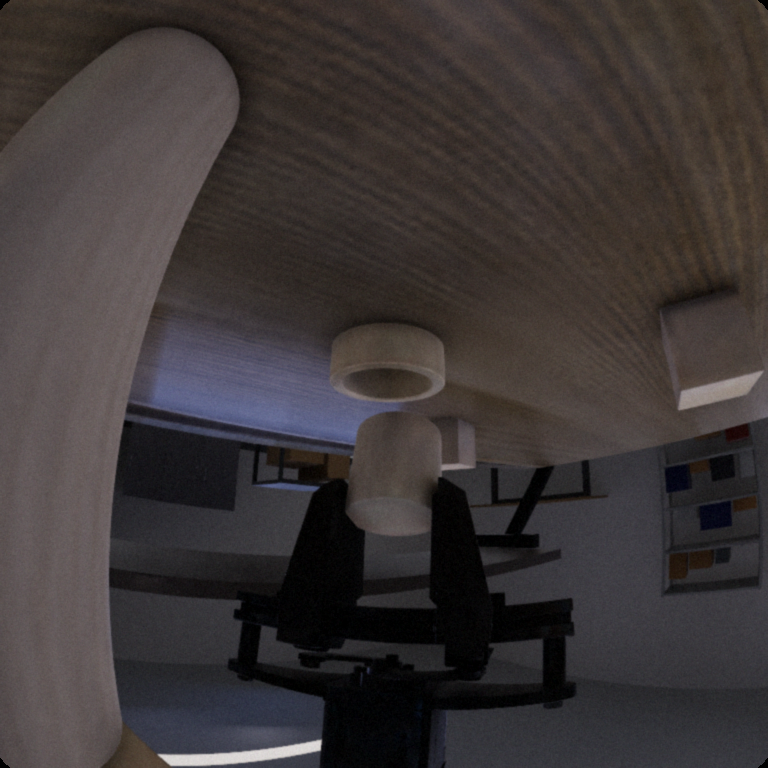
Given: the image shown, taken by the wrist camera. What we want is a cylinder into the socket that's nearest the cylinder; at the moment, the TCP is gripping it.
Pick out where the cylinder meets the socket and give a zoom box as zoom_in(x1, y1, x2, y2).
zoom_in(310, 320, 520, 530)
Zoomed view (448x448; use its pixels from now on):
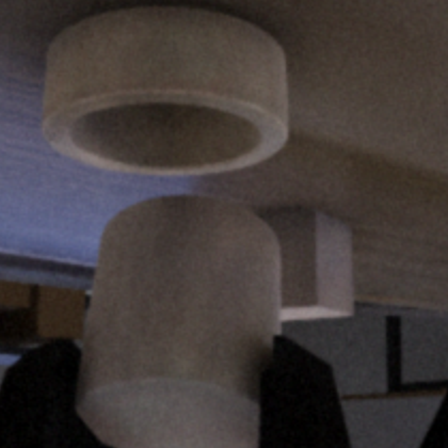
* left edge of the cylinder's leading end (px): (100, 245)
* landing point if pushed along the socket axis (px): (191, 141)
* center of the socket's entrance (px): (164, 141)
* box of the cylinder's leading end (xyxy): [101, 193, 280, 299]
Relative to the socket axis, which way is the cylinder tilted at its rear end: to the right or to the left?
left
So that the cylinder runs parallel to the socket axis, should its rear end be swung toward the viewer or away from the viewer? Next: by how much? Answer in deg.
24 degrees away
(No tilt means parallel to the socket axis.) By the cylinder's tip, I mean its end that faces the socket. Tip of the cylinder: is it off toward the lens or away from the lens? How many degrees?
Away from the lens, 24°
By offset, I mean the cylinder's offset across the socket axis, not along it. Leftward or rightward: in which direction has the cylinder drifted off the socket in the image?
Rightward
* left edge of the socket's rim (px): (68, 139)
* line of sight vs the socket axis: 71 degrees
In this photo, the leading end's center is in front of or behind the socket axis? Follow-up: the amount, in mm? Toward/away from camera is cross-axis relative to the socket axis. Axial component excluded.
0.0 mm
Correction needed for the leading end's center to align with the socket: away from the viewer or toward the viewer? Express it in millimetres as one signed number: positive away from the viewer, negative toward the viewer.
0.0
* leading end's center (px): (189, 251)
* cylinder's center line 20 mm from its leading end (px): (181, 360)
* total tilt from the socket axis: 24 degrees
